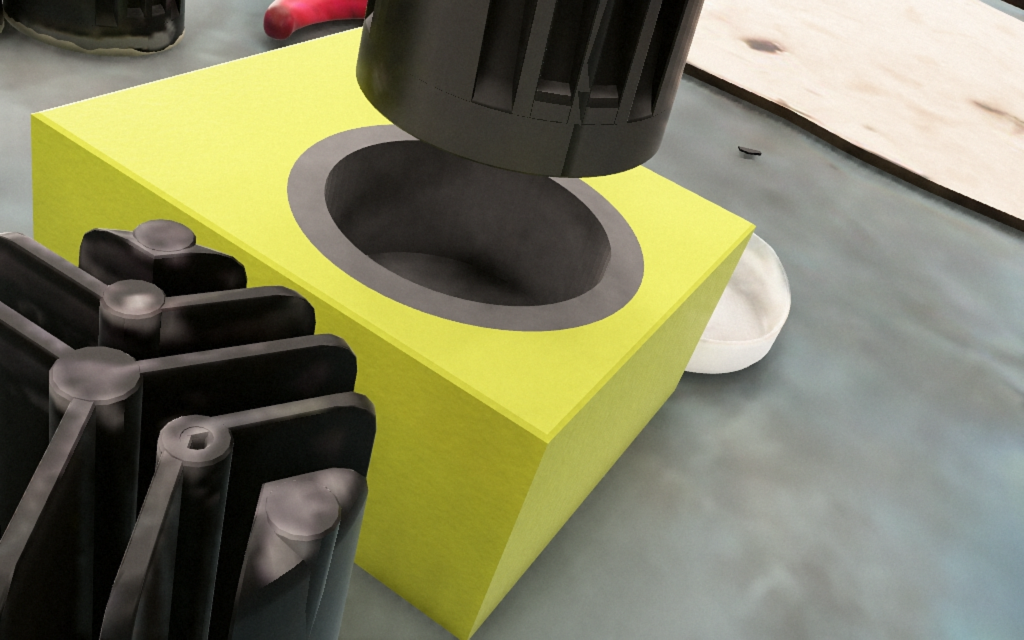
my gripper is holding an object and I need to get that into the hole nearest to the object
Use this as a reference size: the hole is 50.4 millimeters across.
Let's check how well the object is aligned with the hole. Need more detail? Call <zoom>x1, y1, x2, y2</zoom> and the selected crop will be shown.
<zoom>120, 0, 750, 630</zoom>
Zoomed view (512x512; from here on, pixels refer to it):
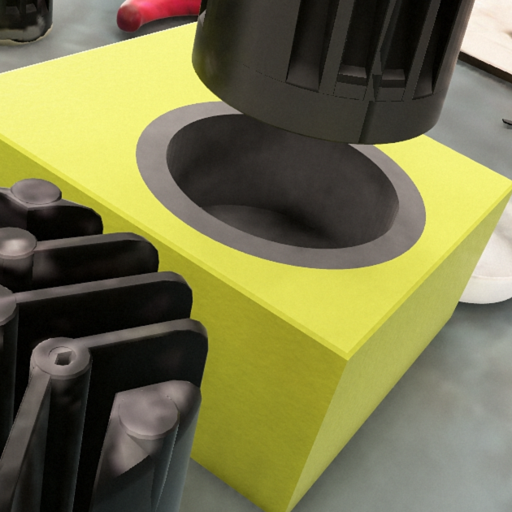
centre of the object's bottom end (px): x=318, y=79
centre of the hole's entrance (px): x=286, y=174
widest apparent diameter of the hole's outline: 241 px
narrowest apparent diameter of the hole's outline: 120 px
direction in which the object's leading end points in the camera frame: [-0.22, 0.78, 0.59]
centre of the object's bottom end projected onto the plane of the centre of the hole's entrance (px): x=290, y=175
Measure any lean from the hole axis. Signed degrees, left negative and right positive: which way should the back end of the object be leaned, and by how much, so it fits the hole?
+3°
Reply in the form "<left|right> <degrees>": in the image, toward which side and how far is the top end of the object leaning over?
left 3
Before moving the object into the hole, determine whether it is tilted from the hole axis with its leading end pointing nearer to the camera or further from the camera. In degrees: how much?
0°
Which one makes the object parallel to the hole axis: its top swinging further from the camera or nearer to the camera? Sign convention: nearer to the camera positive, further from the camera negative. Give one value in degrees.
0
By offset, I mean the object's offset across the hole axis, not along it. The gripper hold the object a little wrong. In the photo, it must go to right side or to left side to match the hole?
Left side
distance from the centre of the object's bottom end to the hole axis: 0.9 mm
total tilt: 3°
